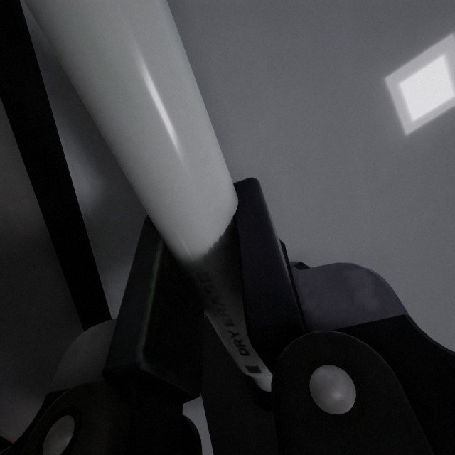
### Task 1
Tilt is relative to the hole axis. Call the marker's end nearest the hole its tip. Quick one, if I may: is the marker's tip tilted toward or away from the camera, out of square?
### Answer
Away
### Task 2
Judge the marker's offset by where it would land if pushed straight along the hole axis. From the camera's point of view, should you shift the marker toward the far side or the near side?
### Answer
The near side
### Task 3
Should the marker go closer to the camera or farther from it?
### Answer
Closer
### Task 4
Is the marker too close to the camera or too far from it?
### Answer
Too far
